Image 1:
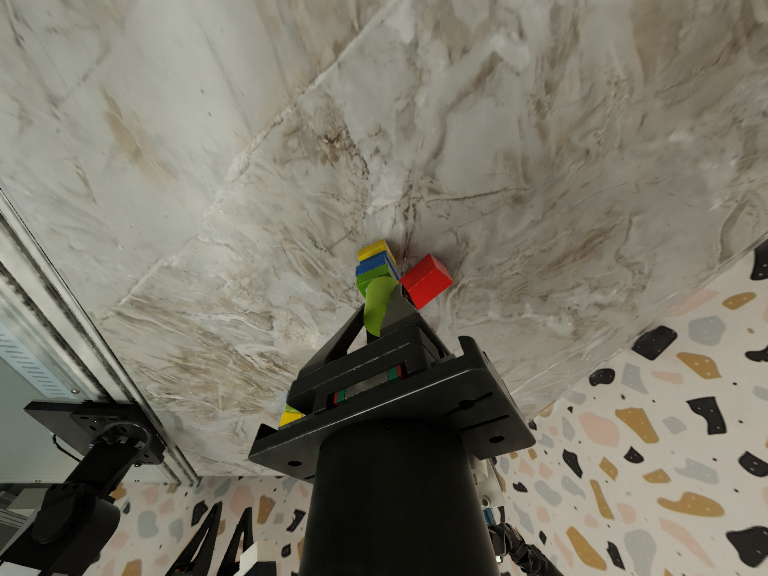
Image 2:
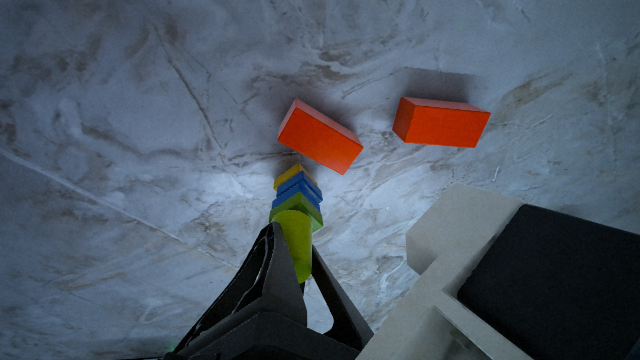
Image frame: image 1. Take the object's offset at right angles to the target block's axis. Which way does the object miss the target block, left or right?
right
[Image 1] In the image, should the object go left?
Yes
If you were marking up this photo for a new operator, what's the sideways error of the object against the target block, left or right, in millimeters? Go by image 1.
Right, 4.1 mm
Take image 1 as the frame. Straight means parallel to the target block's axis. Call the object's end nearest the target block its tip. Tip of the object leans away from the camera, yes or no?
Yes
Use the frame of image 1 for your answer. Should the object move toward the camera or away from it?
away
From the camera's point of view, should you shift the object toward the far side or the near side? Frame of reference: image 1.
The far side
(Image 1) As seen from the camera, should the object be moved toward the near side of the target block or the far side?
far
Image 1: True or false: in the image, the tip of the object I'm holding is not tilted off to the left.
True
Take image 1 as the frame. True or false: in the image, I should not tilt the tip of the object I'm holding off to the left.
False
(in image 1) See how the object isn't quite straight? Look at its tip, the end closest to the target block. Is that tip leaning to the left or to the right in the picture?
Right
